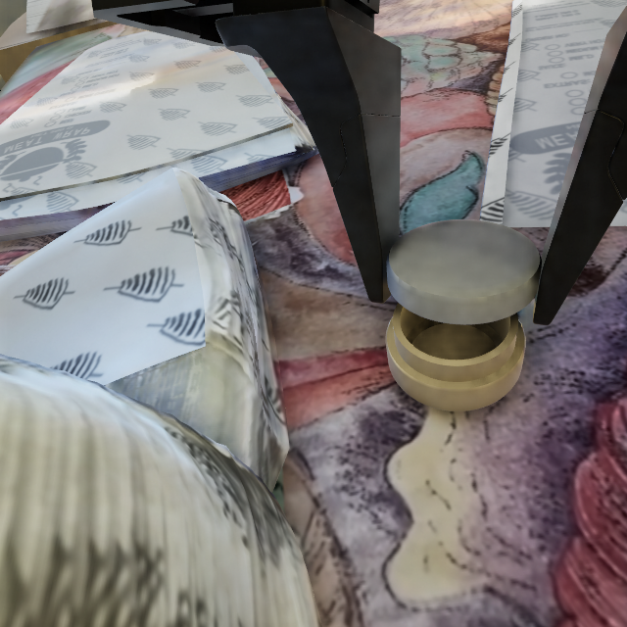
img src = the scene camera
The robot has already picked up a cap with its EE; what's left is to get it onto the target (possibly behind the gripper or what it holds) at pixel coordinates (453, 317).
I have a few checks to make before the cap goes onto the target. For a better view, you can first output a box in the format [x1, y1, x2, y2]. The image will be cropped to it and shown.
[360, 170, 610, 420]
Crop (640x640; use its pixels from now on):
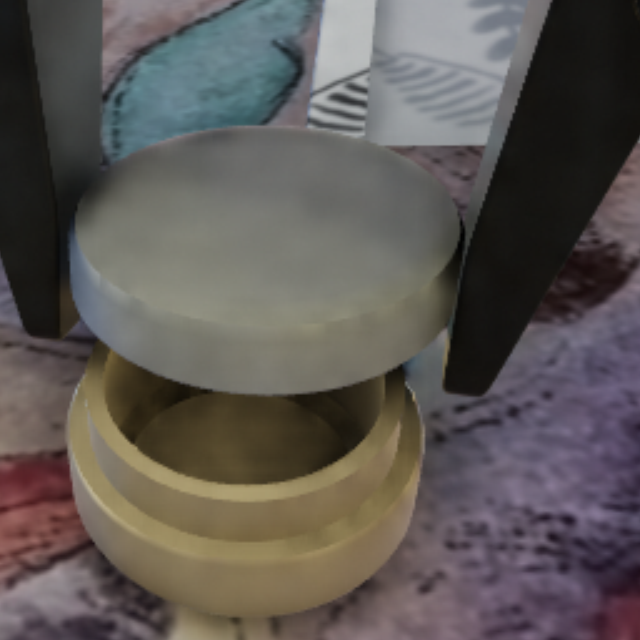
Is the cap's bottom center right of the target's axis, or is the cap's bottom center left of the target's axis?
right
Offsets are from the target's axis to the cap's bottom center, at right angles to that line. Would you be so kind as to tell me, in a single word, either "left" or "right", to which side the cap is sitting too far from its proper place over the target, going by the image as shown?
right
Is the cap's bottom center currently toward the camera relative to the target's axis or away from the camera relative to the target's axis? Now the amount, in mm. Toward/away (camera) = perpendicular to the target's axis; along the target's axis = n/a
away, 6.5 mm
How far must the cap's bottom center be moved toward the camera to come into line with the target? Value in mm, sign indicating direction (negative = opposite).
+6.5
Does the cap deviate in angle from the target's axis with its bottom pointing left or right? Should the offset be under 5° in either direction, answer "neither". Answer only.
neither
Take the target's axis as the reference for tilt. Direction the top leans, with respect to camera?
Away from the camera.
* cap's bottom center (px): (256, 279)
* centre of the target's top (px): (240, 377)
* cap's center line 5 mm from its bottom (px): (258, 240)
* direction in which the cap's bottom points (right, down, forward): [0.13, 0.78, 0.62]
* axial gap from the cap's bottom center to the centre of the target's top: 8.6 mm
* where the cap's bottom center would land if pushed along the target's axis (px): (254, 335)
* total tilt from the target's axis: 8°
